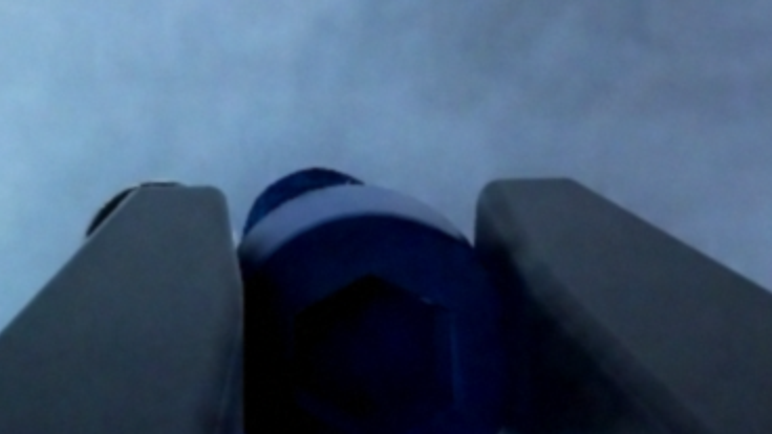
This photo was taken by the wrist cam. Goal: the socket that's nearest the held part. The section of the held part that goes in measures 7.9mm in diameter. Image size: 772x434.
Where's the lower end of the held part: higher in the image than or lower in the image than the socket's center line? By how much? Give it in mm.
higher, 3.5 mm
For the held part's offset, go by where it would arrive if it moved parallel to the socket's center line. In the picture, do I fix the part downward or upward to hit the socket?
Fix it downward in the picture.
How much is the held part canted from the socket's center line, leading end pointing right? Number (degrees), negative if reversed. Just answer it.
1
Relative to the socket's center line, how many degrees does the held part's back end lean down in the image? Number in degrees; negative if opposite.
0
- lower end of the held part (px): (316, 241)
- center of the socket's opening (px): (160, 258)
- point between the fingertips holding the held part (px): (322, 294)
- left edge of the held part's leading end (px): (240, 240)
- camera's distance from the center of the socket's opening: 14.3 cm
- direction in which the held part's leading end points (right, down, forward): [0.02, -0.06, 1.00]
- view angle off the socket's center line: 10 degrees
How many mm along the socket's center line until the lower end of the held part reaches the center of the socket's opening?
Can't tell exactly when looking along the axis: probably 3 to 19 mm. A look from the side would settle it.
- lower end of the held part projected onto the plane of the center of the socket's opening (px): (291, 199)
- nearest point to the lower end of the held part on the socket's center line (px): (170, 307)
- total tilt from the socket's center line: 1 degree
